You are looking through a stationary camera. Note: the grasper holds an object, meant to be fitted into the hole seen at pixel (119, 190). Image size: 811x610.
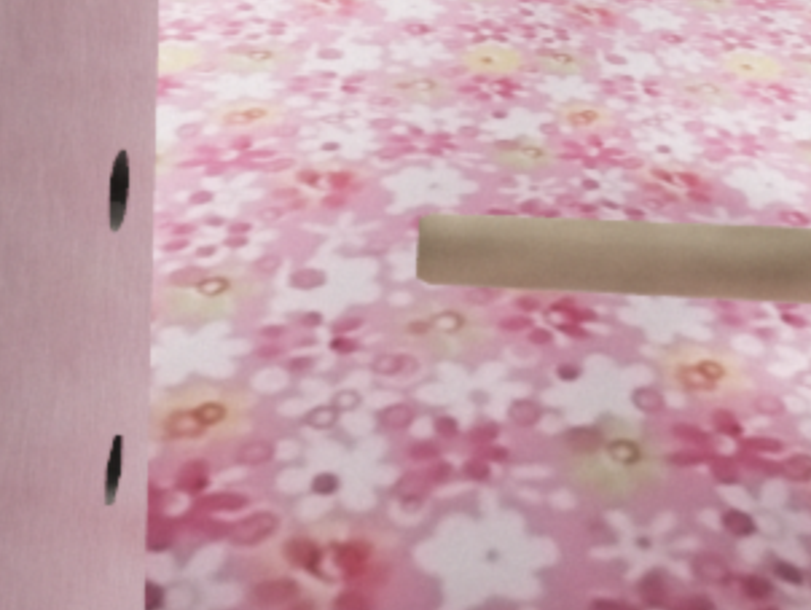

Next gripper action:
Move the object 3 mm up in the image and 7 mm away from the camera. Then slide it straight in.
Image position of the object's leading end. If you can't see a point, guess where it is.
[417, 247]
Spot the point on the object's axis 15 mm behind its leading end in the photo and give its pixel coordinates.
[649, 258]
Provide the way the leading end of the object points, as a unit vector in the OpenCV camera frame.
[-0.99, -0.06, -0.13]
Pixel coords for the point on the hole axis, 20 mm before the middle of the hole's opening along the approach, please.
[419, 207]
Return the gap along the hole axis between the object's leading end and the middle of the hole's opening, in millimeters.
20
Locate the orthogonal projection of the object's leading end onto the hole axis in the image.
[416, 207]
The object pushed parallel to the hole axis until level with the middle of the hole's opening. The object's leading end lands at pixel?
[89, 230]
